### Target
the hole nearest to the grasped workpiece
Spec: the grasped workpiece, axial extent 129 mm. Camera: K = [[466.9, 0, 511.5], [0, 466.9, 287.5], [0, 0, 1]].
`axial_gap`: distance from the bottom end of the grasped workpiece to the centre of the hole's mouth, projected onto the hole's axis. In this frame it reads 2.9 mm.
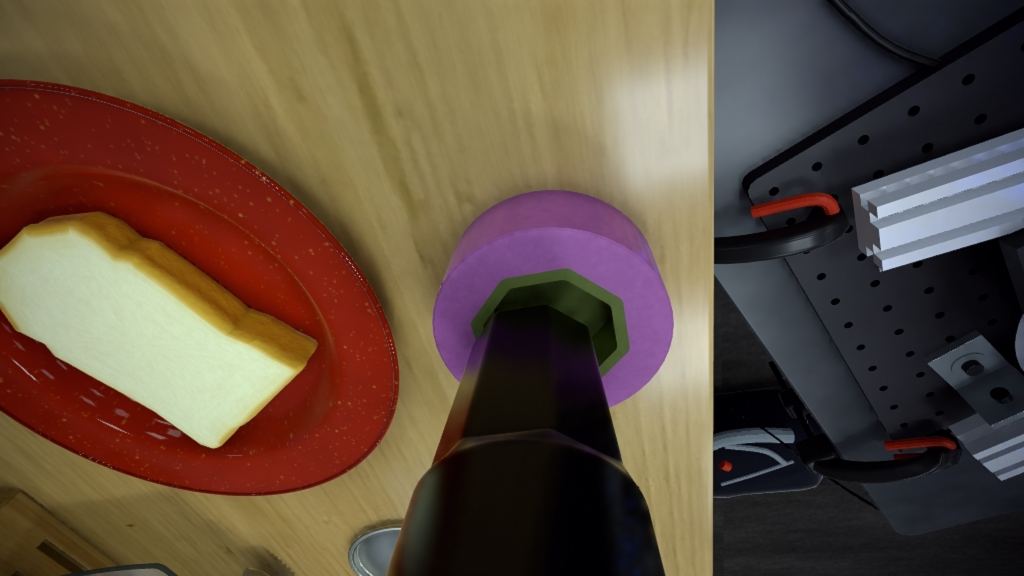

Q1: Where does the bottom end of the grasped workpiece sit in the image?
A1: (534, 352)

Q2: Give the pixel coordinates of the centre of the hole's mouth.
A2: (550, 336)

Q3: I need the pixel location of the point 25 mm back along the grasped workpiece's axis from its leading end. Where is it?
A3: (533, 394)

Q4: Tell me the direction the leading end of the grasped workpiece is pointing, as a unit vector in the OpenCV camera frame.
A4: [0.07, -0.54, 0.84]

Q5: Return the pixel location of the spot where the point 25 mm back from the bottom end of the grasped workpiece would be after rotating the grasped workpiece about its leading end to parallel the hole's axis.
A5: (532, 394)

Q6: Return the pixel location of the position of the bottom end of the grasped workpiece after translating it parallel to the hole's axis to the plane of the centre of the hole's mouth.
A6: (534, 348)

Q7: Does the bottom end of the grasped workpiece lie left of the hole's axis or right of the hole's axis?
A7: Left

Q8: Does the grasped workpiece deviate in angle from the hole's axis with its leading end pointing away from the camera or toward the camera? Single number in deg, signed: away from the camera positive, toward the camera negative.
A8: 0

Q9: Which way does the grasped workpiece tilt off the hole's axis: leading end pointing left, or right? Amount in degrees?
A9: 0 deg

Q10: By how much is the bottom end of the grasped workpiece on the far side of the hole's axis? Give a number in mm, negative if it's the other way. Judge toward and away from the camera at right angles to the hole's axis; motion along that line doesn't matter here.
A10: 6.9
